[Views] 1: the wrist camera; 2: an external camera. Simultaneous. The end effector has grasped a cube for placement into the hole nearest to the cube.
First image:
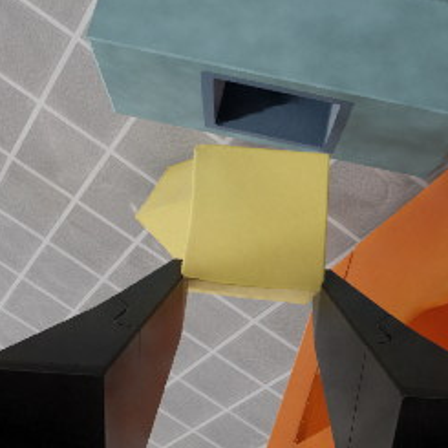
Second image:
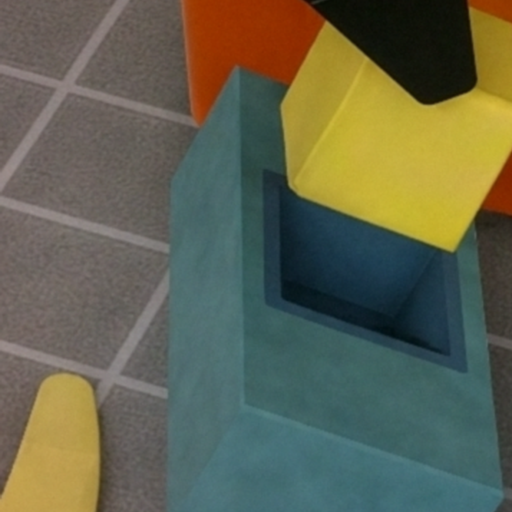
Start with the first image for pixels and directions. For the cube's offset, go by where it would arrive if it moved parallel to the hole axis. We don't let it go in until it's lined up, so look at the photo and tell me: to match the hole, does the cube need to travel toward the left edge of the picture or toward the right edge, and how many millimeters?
Toward the right edge, 0.8 mm
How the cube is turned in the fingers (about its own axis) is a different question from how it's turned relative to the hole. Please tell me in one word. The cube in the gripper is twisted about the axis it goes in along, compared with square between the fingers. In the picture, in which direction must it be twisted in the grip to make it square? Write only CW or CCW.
CCW
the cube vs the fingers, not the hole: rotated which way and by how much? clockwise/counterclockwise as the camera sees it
clockwise, 1.8°
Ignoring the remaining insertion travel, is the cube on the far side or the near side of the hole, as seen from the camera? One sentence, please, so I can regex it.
It is on the near side.
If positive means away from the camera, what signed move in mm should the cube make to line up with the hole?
+9.5 mm
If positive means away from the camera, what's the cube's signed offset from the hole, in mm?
-9.5 mm
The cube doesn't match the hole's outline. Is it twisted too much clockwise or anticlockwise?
clockwise
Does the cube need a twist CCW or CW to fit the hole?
It needs a 1.6° twist CCW.
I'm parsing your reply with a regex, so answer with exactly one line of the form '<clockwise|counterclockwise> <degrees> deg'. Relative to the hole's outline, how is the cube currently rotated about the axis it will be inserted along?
clockwise 1.6 deg
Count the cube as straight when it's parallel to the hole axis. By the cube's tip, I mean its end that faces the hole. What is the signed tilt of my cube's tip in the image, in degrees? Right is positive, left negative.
-8.4°
